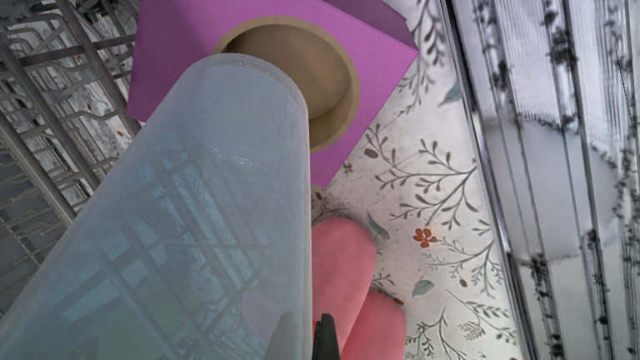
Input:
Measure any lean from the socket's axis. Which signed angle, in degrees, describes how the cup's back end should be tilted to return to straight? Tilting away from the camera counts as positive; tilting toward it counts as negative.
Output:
-5°
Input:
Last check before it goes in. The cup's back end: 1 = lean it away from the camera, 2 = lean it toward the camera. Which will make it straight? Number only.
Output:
2
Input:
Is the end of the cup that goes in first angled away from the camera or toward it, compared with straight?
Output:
toward
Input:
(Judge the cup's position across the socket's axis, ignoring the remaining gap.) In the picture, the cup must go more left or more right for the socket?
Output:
More right
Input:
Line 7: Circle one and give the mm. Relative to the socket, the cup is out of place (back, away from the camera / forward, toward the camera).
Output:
Back, away from the camera, 10.5 mm
